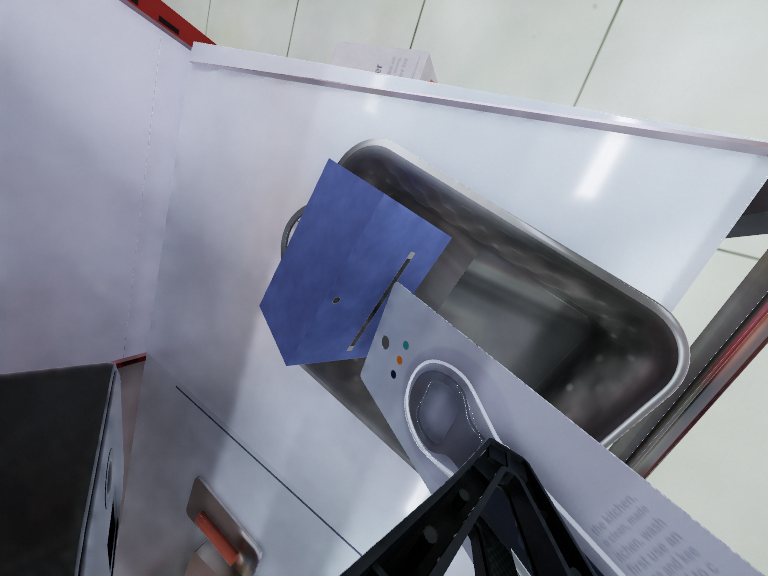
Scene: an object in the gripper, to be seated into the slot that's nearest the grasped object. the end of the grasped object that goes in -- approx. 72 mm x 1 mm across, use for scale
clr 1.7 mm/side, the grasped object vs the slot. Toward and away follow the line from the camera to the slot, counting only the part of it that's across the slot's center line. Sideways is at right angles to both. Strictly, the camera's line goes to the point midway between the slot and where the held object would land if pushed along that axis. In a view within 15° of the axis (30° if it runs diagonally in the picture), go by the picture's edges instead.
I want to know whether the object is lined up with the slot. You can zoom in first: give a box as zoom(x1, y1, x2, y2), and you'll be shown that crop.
zoom(270, 190, 550, 470)
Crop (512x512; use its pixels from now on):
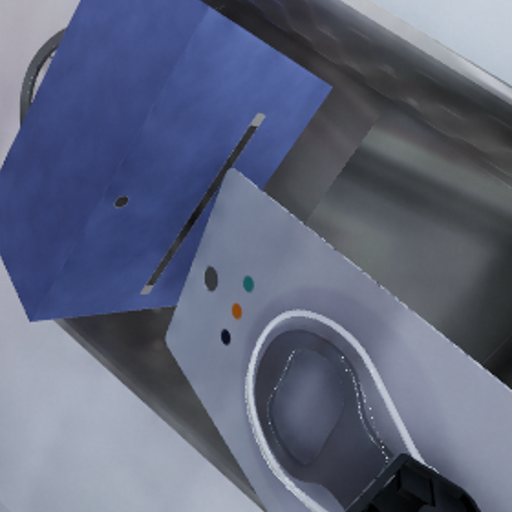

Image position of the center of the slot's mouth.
(198, 210)

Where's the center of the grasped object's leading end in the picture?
(194, 259)

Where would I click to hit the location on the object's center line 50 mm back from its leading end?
(285, 370)

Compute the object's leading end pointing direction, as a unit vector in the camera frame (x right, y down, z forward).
[-0.50, -0.45, 0.74]

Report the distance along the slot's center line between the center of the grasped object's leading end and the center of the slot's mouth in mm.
15.6 mm

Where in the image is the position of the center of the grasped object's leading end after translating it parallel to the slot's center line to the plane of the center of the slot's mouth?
(171, 229)

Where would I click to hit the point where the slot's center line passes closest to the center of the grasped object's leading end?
(223, 238)

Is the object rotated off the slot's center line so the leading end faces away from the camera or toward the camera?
Away

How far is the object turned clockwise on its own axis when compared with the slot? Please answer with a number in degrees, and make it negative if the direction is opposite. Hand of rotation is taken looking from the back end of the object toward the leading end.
-10
